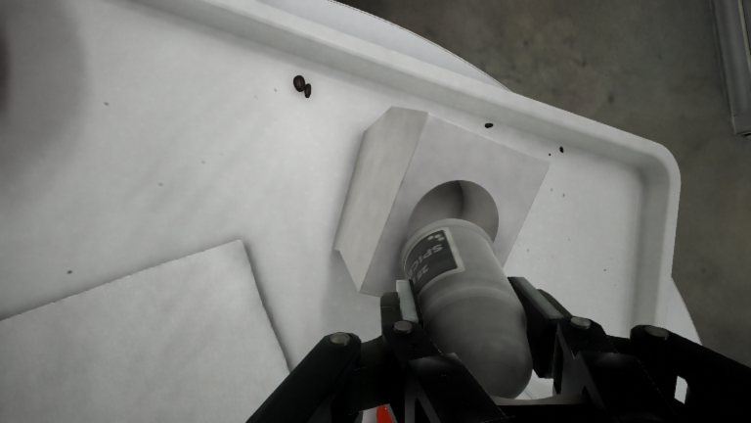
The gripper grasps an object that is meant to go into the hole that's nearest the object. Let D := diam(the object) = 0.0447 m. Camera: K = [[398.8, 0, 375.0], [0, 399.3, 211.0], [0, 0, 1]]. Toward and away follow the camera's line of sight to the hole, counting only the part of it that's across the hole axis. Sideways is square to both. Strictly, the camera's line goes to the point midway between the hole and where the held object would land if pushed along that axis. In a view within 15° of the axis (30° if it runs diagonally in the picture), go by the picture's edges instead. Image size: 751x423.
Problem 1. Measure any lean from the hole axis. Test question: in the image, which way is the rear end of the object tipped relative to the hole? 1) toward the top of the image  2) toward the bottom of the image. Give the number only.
2

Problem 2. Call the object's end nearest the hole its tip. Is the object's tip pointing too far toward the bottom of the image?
No

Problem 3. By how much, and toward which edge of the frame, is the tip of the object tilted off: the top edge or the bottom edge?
14° toward the top edge

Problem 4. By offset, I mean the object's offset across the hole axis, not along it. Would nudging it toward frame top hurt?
No

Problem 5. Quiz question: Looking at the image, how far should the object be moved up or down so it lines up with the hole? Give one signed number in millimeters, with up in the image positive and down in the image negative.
+13 mm

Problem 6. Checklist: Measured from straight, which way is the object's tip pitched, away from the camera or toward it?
The tip is pitched 6° away from the camera.

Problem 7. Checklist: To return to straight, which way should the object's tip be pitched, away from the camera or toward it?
The tip should be pitched 6° toward the camera.

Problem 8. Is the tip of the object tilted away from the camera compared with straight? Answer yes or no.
yes
